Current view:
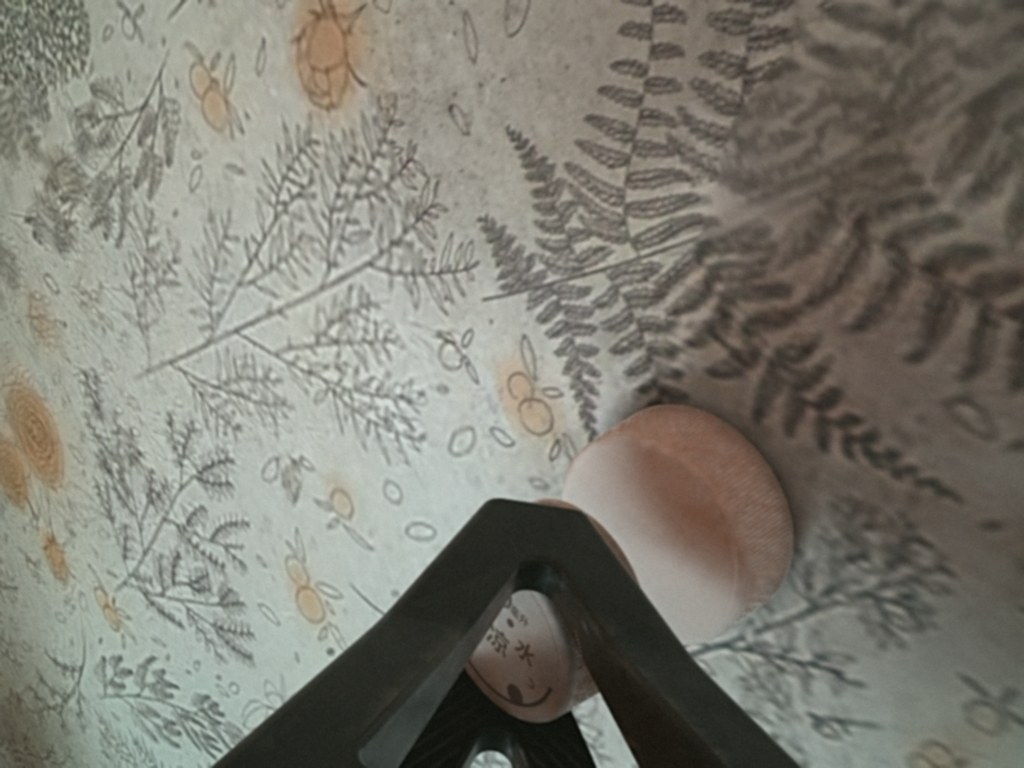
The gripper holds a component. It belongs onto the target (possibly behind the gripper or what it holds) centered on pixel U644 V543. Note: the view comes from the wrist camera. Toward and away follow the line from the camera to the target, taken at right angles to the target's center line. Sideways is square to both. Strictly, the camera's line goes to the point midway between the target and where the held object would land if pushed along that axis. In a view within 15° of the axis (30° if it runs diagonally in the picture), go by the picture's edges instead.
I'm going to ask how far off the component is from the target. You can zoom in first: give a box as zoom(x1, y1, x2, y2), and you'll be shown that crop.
zoom(460, 280, 890, 710)
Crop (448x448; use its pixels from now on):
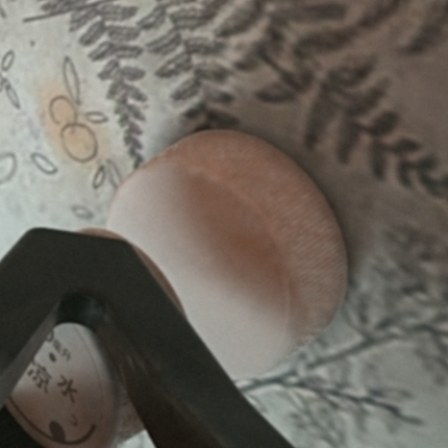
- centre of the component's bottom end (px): (119, 322)
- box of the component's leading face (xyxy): [50, 227, 196, 417]
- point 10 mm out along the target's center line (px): (153, 301)

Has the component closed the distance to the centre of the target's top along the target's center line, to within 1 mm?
no
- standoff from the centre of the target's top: 23.5 mm
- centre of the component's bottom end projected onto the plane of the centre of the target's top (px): (216, 257)
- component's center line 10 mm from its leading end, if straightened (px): (72, 354)

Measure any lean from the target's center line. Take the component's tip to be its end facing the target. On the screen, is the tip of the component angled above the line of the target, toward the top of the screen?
No

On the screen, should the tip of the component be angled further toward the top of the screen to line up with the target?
Yes

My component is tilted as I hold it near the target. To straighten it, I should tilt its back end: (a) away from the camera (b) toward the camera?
b

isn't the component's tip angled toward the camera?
yes

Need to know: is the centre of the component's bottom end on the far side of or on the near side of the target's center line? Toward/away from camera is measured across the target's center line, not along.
near side
